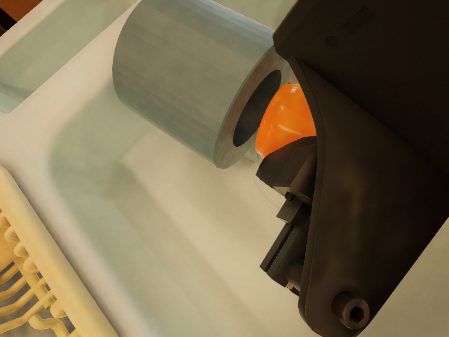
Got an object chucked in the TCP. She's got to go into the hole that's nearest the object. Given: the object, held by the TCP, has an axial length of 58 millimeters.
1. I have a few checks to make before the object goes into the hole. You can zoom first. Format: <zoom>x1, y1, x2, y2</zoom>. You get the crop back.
<zoom>180, 40, 310, 170</zoom>
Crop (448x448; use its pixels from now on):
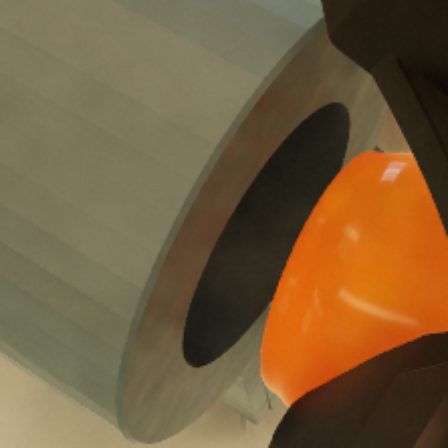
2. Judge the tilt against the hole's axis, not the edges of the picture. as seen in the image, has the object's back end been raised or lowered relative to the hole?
it's been raised.
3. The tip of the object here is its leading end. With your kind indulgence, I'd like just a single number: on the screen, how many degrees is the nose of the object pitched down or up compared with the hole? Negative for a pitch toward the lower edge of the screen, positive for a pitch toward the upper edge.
-7°
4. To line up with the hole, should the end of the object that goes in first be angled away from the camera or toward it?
toward
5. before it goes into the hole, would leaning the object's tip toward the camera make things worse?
no
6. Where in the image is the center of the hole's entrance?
(268, 241)
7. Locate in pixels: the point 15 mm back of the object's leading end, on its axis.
(430, 318)
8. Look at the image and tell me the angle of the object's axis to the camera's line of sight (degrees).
75 deg
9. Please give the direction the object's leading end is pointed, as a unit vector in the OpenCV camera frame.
[-0.84, -0.42, 0.33]
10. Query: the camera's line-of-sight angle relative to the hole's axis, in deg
74 deg
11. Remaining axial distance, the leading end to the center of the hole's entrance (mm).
6 mm
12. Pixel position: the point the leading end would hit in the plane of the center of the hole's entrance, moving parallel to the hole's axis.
(271, 246)
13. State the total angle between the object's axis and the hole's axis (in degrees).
7 deg
